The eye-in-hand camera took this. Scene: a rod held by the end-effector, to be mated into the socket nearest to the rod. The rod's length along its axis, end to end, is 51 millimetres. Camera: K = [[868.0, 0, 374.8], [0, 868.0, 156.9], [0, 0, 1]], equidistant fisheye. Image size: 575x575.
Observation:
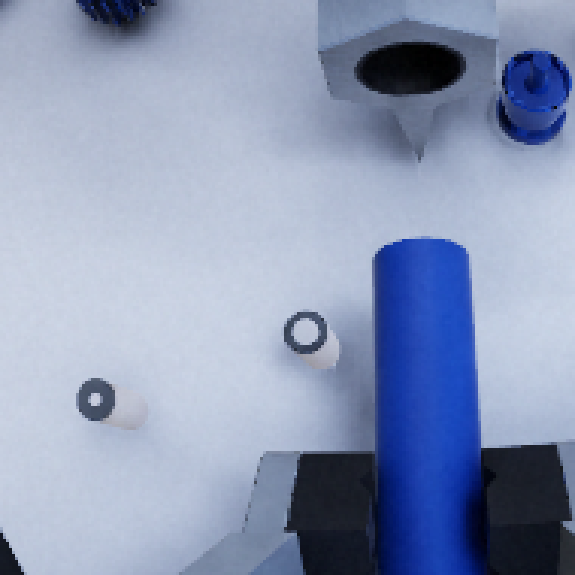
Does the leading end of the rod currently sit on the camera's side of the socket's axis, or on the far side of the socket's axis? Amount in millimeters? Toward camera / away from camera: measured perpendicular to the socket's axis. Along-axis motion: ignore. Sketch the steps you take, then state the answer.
Leading end at (421, 256), socket at (410, 70)
Gap along the axis ≈ 30.3 mm
Pushed straight in, it lands at (410, 76)
Its miss has a component of 6.1 px away from the camera
Scale that way ≈ 2.89 px/mm
Offset = 6.1 / 2.89 = 2.1 mm
Answer: 2.1 mm to the far side
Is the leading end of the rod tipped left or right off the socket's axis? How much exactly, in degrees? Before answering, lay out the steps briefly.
Leading end at (421, 256)
30 mm back along its center line: (427, 452)
If it were straight, that would be at (431, 457)
The difference has a component of 3.2 px left
At about 7.21 px/mm, that's 3.2 / 7.21 = 0.4 mm
Its back end leans asin(0.4 / 30) = 1° that way, so its leading end points right
Answer: 1 degree right
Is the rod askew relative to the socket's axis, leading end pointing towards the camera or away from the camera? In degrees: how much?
10 degrees away
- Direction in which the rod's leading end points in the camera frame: [-0.01, -0.85, 0.53]
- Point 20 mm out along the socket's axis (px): (417, 187)
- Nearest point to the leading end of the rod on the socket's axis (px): (421, 252)
